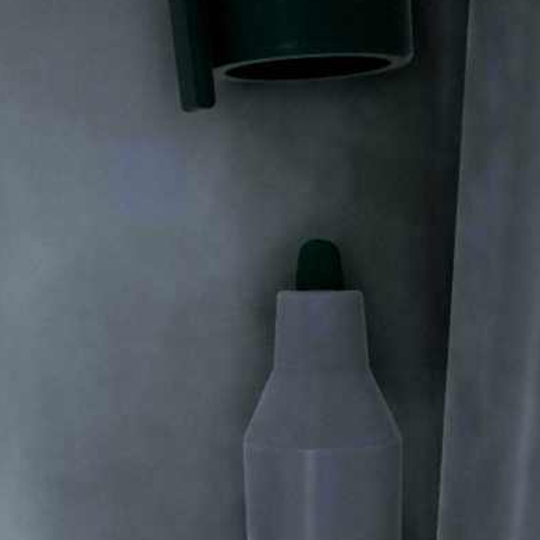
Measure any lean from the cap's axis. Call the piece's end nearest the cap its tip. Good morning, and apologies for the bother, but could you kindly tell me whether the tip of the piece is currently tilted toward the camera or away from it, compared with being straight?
Away
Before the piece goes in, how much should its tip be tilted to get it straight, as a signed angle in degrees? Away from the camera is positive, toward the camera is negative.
-5°
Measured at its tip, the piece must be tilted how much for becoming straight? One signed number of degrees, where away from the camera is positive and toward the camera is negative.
-5°
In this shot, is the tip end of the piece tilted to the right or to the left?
It's tilted to the right.
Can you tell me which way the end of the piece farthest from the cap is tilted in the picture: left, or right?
Left
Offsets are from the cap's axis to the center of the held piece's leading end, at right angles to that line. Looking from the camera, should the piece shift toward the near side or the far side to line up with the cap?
Far side
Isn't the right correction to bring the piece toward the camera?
No
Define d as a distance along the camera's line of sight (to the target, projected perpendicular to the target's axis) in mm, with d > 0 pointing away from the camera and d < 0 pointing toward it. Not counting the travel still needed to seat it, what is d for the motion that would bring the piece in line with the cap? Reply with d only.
7.7
